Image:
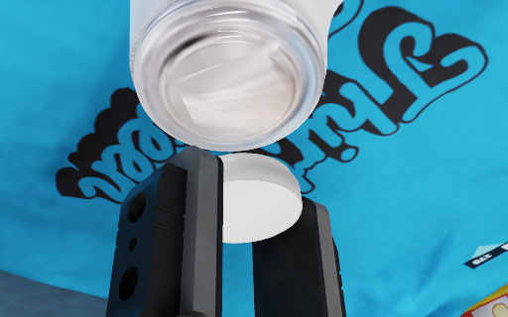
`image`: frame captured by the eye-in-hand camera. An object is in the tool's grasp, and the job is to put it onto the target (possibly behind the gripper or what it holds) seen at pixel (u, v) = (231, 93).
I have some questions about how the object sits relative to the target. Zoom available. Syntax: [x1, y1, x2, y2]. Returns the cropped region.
[90, 0, 390, 300]
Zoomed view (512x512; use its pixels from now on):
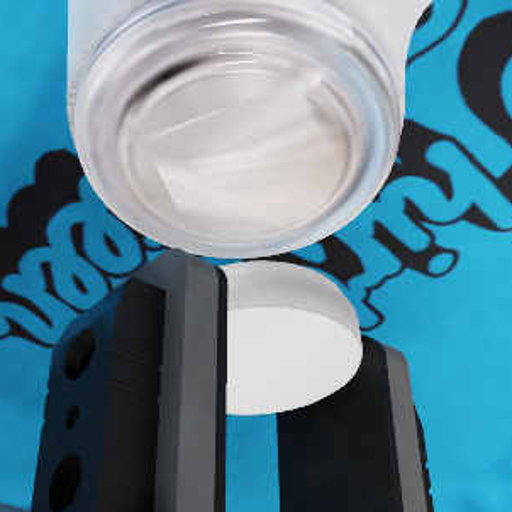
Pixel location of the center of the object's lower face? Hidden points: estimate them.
(254, 317)
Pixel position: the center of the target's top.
(240, 160)
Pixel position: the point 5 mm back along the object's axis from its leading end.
(256, 346)
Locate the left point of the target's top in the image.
(121, 165)
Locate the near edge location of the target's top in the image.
(235, 58)
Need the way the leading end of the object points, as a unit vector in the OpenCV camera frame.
[-0.08, -0.80, 0.59]
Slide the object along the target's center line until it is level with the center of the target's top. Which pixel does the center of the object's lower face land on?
(246, 173)
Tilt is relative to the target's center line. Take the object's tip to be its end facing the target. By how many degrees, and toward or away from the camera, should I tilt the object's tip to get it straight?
7 degrees, away from the camera.
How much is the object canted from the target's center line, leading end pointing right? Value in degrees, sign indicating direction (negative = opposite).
-1
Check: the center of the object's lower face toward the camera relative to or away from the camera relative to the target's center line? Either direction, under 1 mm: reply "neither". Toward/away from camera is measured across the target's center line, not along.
away
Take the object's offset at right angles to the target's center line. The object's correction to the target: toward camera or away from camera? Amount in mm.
Toward camera, 2.9 mm.
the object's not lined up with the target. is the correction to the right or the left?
to the left
